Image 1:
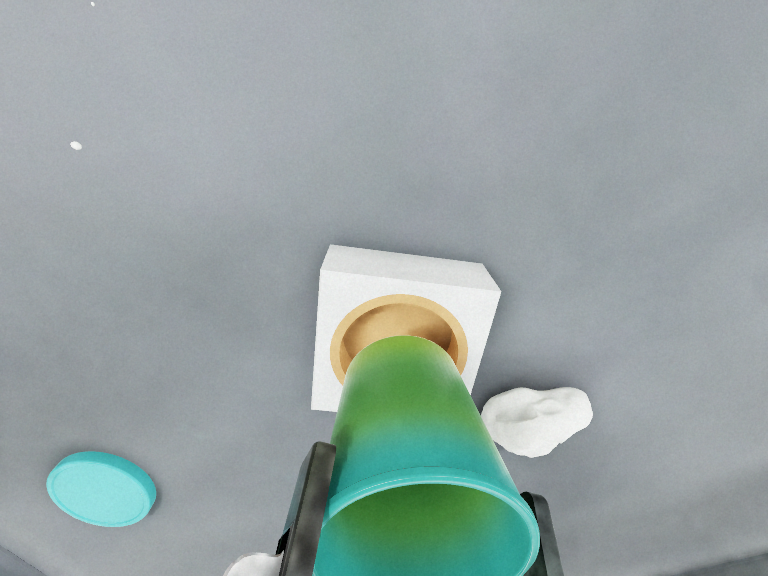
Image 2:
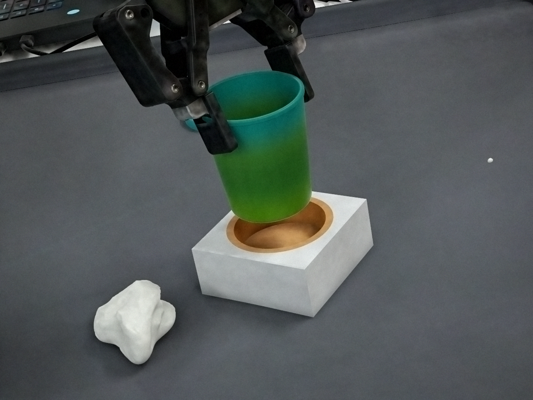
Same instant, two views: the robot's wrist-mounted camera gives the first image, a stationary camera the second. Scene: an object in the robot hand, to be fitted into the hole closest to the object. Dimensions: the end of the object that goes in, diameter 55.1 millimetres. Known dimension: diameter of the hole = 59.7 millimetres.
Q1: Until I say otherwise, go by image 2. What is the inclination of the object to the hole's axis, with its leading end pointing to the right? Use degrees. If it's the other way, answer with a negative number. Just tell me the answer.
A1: 1
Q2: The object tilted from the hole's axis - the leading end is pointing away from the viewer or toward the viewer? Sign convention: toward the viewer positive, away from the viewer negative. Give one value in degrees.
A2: -1
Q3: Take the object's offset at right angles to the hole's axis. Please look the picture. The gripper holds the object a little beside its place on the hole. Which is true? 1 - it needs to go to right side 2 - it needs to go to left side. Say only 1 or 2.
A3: 1
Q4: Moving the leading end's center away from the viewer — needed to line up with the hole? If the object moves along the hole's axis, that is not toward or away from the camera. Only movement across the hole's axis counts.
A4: no
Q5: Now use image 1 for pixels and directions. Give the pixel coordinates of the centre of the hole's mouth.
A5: (398, 356)
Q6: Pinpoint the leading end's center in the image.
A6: (401, 380)
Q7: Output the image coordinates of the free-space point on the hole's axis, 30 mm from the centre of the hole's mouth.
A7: (401, 397)
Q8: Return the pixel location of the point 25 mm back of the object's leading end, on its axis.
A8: (405, 420)
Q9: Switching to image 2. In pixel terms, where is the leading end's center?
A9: (271, 201)
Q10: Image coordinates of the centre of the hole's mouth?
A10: (279, 223)
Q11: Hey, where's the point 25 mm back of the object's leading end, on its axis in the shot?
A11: (264, 168)
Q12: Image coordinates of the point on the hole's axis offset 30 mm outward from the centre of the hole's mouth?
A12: (271, 182)
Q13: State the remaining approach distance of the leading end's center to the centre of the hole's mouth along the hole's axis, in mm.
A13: 15.9 mm
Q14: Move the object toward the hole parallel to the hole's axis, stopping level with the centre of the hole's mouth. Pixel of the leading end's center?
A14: (275, 223)
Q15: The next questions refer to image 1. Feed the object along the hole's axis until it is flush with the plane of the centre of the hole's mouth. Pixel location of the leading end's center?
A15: (399, 359)
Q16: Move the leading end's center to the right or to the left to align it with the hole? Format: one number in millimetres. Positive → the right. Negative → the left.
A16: -0.2
